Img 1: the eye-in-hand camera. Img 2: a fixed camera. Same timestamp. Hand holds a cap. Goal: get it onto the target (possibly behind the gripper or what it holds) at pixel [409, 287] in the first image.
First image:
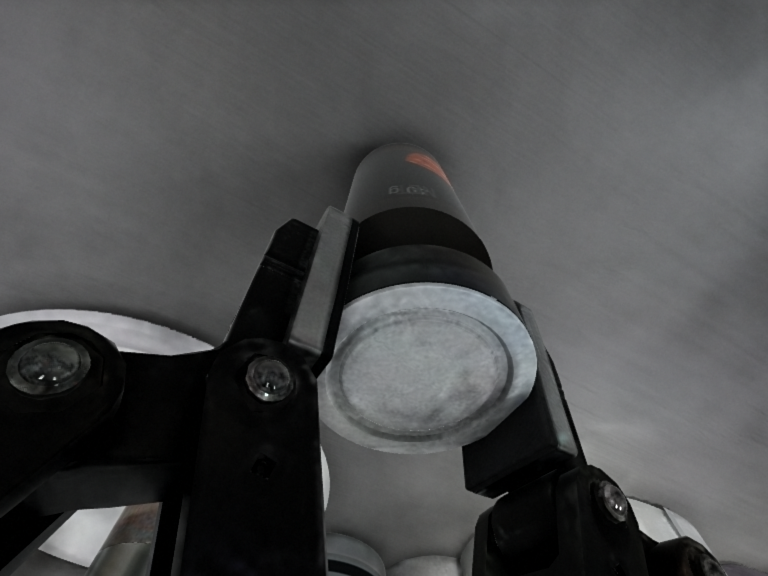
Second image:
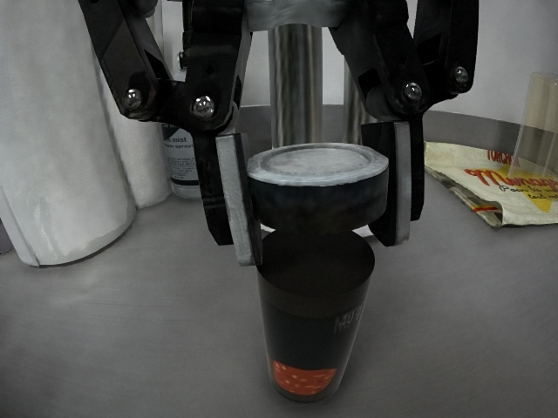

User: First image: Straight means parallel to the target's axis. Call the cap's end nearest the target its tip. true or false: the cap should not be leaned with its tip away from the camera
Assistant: false

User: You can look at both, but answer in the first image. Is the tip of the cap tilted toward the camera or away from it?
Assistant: toward
